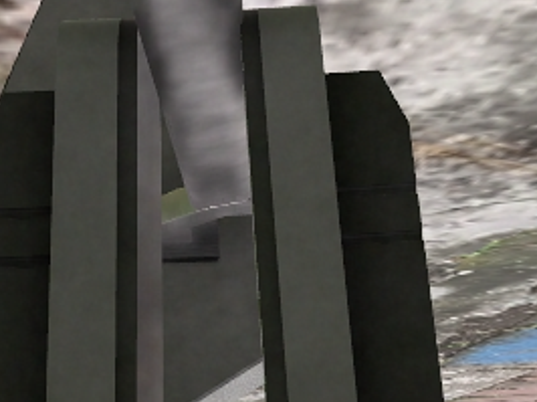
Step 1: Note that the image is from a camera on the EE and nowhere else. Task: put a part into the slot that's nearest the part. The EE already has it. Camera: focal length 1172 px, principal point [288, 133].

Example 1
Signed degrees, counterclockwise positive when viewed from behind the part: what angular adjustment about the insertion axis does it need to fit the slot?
-9
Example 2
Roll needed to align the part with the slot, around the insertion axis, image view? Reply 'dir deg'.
cw 9
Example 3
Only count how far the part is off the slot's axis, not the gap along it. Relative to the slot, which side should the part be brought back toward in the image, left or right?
Left
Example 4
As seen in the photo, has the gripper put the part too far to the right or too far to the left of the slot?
It has put it too far to the right.
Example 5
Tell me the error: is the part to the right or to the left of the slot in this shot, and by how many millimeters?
To the right, 13.8 millimeters
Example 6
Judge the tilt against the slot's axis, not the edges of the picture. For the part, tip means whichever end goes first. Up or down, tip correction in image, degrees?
Down 2°
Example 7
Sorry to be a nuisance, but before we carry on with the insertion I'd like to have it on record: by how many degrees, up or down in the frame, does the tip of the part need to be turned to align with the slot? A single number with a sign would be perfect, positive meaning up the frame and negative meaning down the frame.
-2°
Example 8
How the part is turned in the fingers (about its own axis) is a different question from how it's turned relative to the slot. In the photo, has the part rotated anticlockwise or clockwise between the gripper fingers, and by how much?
It has rotated 8° anticlockwise between the fingers.
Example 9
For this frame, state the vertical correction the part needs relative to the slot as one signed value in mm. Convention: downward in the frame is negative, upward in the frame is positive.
-2.7 mm
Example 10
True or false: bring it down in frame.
True
